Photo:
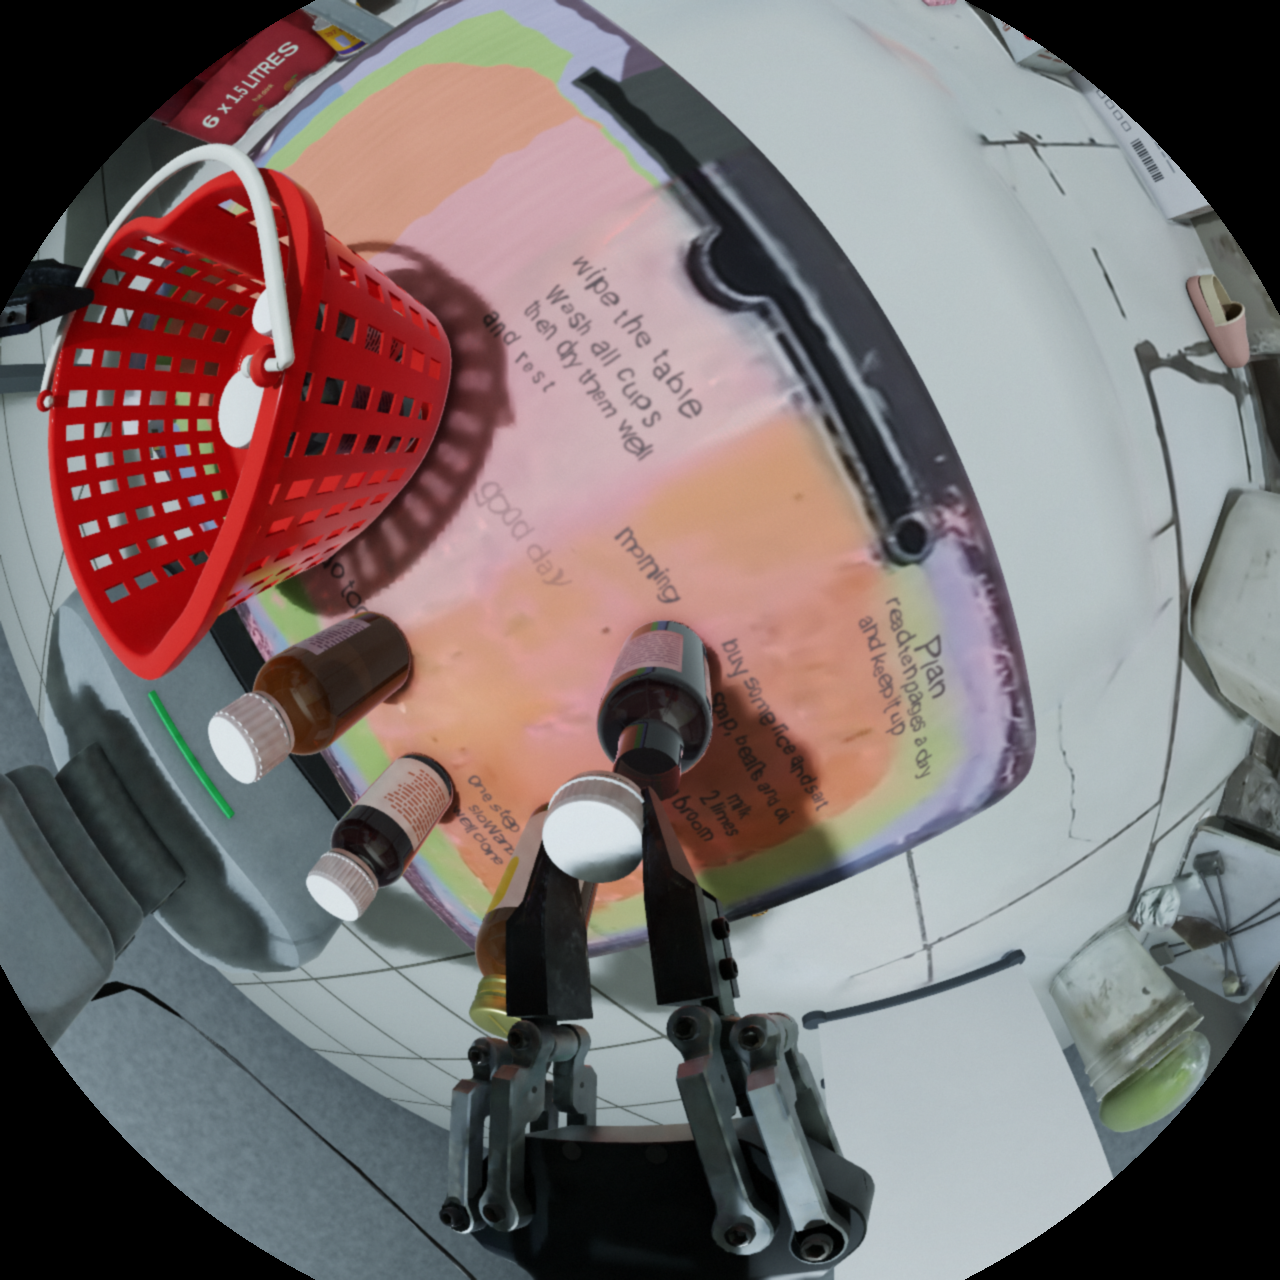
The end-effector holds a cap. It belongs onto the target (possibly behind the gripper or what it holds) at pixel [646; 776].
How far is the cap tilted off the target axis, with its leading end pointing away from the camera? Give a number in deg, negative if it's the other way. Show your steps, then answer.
If it were straight, the cap would be seen about 40° from end-on
It's seen about 34° from end-on
Its rear end leans 40 - 34 = 6° closer to the camera, so its leading end points farther from the camera
Answer: 6
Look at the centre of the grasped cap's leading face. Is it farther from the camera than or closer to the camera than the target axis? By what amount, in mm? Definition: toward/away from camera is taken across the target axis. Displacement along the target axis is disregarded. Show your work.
Leading end at [602, 811], target at [646, 776]
Gap along the axis ≈ 13.6 mm
Pushed straight on, it lands at [610, 784]
Its miss has a component of 15.3 px farther from the camera
Scale that way ≈ 2.65 px/mm
Offset = 15.3 / 2.65 = 5.8 mm
Answer: farther, 5.8 mm
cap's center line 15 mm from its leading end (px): [593, 841]
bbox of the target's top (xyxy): [612, 747, 680, 803]
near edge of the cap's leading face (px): [610, 770]
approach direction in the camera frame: [0.10, -0.32, 0.94]
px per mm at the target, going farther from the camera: 2.7
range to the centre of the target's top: 15.0 cm
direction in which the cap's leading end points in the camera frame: [0.10, -0.21, 0.97]
